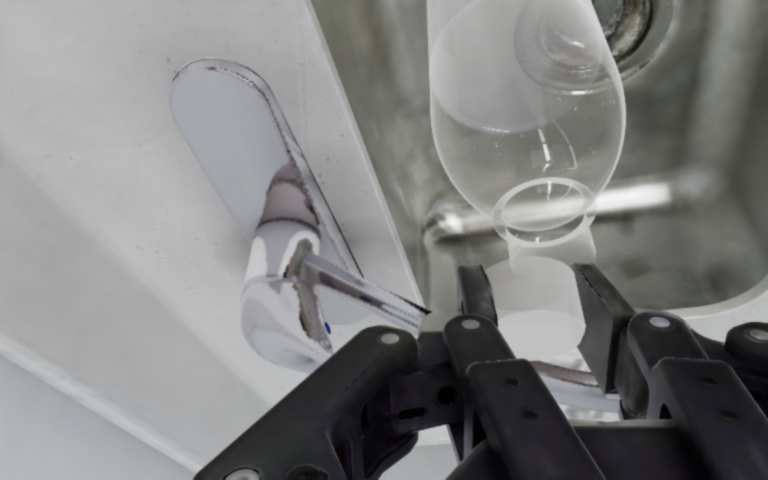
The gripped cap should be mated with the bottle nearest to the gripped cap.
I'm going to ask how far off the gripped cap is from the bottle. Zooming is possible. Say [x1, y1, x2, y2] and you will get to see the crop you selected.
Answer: [380, 120, 650, 390]
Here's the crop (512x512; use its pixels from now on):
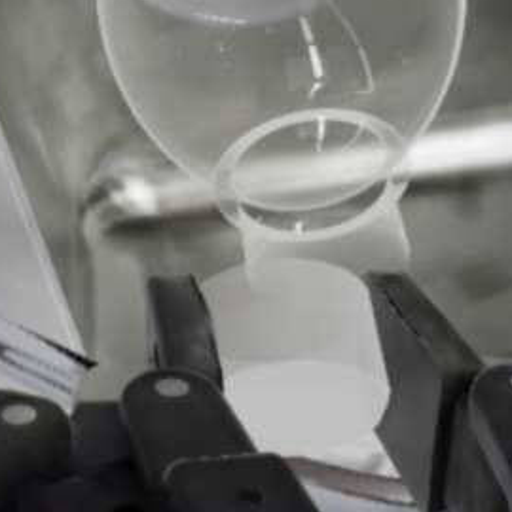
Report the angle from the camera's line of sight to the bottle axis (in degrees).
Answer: 50
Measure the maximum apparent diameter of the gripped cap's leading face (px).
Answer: 193
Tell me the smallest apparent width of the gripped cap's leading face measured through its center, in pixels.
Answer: 102
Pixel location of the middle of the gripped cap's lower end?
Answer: x=273, y=313
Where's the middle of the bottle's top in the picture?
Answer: x=311, y=185
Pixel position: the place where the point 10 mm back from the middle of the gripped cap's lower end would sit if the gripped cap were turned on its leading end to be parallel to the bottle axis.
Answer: x=281, y=368
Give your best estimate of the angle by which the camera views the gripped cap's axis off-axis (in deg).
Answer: 58
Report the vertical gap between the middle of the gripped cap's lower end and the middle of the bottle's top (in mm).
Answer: 27
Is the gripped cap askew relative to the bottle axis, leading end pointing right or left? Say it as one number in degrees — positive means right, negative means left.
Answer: 0
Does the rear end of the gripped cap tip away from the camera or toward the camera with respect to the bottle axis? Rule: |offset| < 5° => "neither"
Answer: neither
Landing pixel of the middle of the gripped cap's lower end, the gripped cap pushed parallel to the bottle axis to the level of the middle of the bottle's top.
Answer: x=253, y=184
